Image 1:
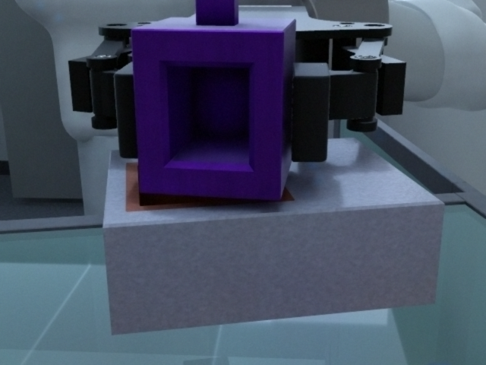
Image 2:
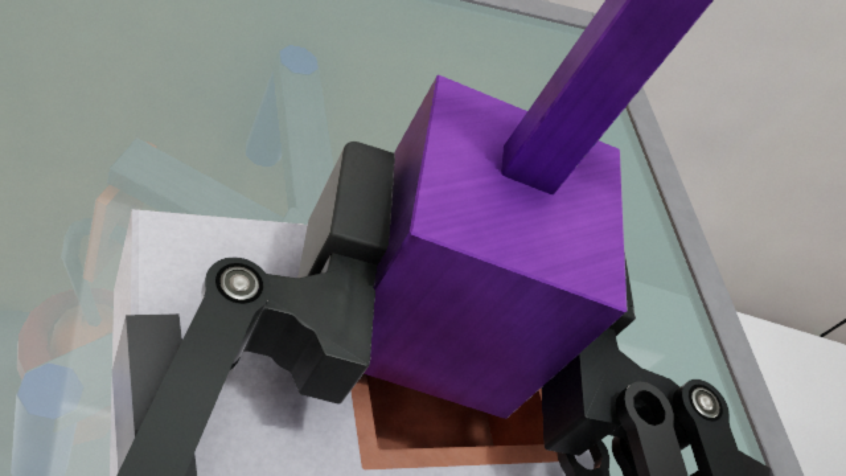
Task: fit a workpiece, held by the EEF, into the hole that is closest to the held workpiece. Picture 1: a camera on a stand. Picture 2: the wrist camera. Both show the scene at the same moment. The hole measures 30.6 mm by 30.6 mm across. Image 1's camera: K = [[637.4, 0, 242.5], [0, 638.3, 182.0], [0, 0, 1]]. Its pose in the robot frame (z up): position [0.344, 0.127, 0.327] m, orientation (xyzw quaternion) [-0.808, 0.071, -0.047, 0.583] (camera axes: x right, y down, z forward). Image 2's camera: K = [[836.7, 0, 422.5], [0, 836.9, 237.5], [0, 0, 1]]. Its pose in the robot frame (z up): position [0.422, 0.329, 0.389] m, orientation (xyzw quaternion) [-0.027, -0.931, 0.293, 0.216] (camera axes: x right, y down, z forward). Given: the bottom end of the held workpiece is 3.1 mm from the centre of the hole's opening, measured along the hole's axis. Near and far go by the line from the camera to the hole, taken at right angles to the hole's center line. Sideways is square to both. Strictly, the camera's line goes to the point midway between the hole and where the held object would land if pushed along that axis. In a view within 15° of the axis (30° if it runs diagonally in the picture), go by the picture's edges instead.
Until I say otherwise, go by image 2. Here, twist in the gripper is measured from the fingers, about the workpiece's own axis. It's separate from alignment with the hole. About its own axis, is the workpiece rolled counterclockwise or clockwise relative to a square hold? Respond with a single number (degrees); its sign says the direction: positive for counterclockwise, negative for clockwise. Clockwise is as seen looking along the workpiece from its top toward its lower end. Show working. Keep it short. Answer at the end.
Across its lower end, its midline runs from [344, 282] to [511, 340]
Square in the fingers, that would run from [342, 289] to [511, 333]
So it's rolled about 5° clockwise
Answer: -5
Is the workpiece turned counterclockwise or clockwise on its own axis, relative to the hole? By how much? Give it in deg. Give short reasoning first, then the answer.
Across its lower end, its midline runs from [344, 282] to [511, 340]
Matched to the hole, that would run from [343, 308] to [509, 315]
So it's rolled about 19° clockwise
Answer: 19 degrees clockwise
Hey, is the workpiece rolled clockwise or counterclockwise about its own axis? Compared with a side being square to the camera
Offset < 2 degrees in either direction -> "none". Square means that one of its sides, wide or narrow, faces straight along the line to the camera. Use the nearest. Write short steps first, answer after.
Across its lower end, its midline runs from [344, 282] to [511, 340]
Square to the camera, that would run from [358, 255] to [502, 368]
So it's rolled about 24° counterclockwise
Answer: counterclockwise
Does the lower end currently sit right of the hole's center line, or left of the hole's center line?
left
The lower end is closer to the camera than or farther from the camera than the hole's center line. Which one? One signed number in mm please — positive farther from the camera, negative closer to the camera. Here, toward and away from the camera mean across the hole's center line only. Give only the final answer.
1.9
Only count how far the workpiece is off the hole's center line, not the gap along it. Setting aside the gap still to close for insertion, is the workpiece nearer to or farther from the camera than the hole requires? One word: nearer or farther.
farther
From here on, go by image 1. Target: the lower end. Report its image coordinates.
[222, 175]
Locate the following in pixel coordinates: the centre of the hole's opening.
[202, 179]
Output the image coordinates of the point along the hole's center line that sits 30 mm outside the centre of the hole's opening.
[199, 53]
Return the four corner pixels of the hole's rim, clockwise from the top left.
[137, 165], [253, 158], [279, 196], [139, 206]
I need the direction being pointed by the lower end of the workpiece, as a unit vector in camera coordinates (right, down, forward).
[0.00, 0.95, 0.32]
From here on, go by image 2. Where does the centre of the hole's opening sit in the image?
[450, 357]
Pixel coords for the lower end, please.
[429, 311]
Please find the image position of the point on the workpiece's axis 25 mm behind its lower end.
[497, 224]
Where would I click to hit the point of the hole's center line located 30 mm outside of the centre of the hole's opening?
[540, 258]
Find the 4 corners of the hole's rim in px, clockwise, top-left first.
[350, 272], [509, 282], [553, 444], [378, 449]
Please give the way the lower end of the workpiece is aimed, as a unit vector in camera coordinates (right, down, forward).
[-0.38, 0.56, 0.73]
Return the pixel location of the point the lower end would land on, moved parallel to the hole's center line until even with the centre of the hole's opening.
[422, 320]
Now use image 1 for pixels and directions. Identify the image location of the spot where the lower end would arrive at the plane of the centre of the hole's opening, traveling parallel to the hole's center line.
[222, 187]
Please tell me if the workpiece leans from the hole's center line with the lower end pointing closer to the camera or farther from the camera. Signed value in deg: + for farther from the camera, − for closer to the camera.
0
